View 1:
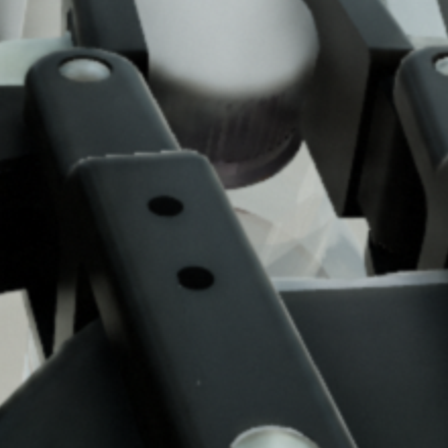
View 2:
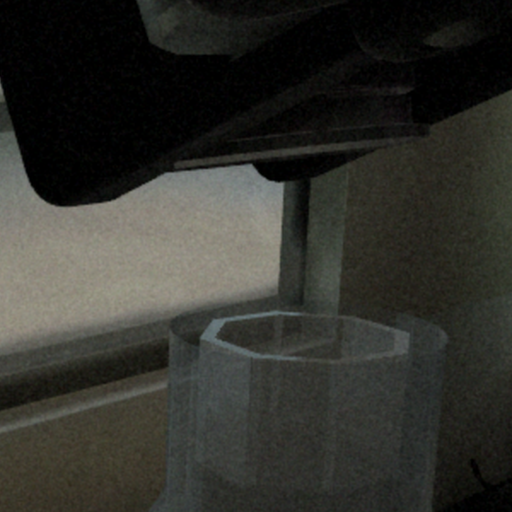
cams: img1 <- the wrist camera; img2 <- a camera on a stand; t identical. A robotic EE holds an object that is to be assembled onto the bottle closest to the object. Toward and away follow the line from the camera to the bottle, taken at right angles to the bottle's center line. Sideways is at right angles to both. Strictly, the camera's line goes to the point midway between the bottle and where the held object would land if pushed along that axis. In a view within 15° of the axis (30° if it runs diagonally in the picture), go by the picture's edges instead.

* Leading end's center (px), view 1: (201, 114)
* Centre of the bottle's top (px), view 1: (257, 164)
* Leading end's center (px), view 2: (268, 160)
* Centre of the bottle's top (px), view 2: (305, 335)
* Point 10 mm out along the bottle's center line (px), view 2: (311, 236)
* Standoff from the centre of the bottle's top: 18.5 mm
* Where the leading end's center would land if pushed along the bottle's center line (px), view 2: (258, 362)
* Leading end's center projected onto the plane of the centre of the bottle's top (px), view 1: (181, 187)
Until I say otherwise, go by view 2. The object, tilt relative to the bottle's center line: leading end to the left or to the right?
Right
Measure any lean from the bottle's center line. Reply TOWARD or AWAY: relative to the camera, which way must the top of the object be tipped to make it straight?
TOWARD
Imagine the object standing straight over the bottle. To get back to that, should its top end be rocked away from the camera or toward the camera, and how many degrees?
Toward the camera, 7 degrees.
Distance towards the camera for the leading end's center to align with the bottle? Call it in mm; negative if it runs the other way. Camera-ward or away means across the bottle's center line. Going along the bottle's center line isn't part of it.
-11.2
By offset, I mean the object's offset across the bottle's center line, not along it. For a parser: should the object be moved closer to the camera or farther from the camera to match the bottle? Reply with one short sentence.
It should be moved farther from the camera.
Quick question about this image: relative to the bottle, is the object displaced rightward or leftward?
It's displaced leftward.
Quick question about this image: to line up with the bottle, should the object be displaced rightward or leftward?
It should be displaced rightward.
